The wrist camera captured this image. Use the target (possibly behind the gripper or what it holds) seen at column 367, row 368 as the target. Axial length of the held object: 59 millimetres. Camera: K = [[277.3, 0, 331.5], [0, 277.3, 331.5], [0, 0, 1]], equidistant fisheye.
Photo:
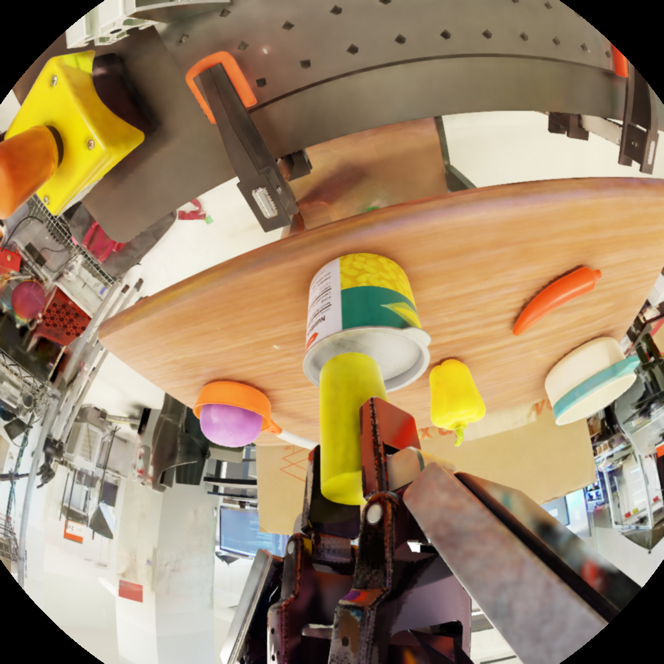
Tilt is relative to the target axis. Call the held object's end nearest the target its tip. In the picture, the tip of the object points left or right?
left
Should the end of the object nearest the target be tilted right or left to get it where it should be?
right
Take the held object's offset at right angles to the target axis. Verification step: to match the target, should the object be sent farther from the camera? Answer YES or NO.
YES
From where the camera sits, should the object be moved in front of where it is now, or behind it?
behind
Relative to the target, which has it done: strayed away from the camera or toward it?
toward
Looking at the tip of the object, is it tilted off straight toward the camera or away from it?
Away
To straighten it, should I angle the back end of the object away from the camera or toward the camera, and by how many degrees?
Away from the camera, 18 degrees
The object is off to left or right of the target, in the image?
Left
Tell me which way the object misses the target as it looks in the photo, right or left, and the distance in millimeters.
Left, 8.6 millimeters
